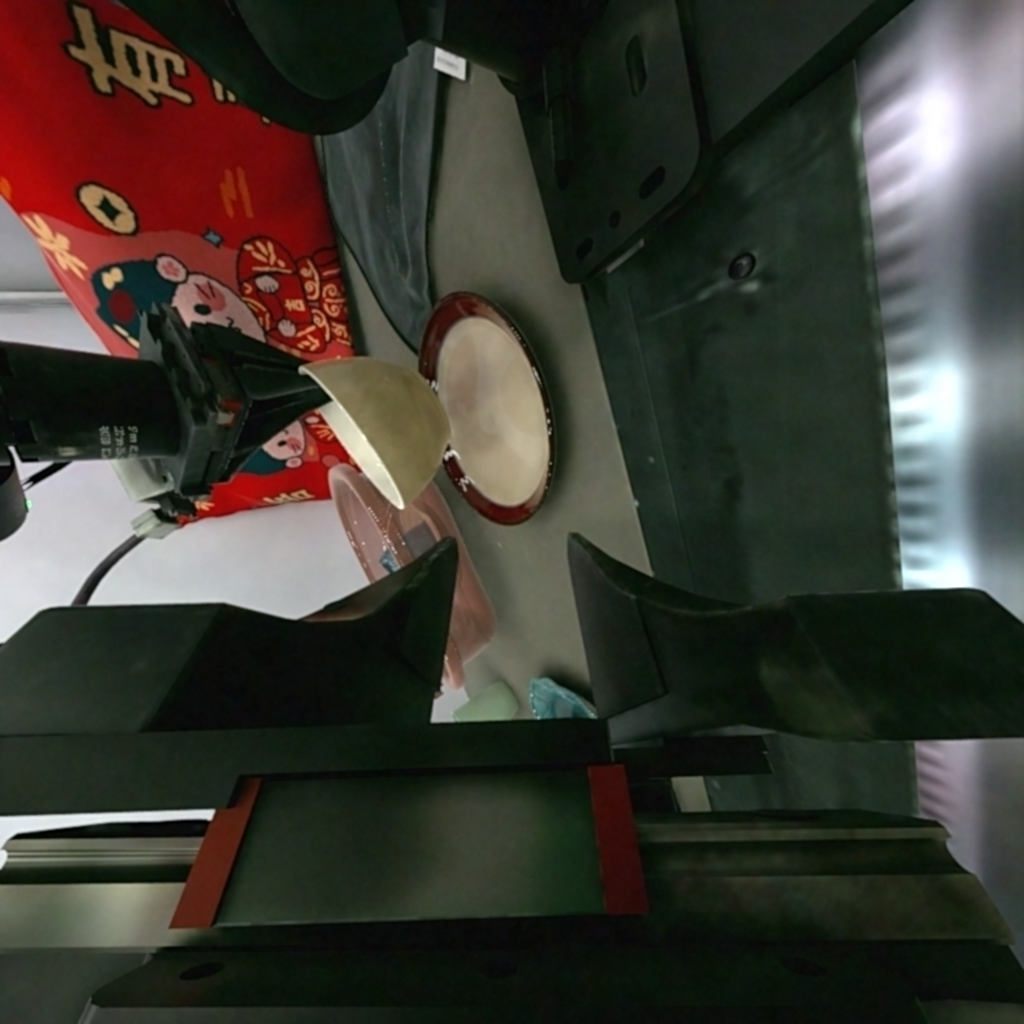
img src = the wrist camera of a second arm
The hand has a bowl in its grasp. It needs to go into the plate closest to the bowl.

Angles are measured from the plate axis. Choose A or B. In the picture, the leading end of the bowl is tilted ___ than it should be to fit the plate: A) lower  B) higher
B

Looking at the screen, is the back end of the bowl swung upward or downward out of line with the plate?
downward

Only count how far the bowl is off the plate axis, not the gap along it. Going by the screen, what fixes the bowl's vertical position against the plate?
Bring it lower

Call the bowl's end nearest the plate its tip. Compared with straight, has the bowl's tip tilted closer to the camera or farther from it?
Closer to the camera.

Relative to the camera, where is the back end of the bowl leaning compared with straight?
Away from the camera
